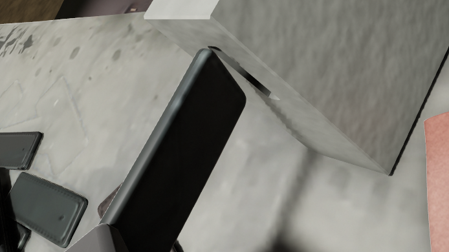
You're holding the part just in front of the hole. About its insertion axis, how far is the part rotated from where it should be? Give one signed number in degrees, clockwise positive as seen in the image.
+19.0°
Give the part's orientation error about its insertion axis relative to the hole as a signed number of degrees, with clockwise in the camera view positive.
19.0°
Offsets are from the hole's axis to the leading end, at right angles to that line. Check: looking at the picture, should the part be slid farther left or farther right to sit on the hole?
Farther right
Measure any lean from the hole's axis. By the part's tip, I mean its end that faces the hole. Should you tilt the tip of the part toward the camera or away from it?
toward
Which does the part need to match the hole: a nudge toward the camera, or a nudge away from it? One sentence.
It needs a nudge away from the camera.
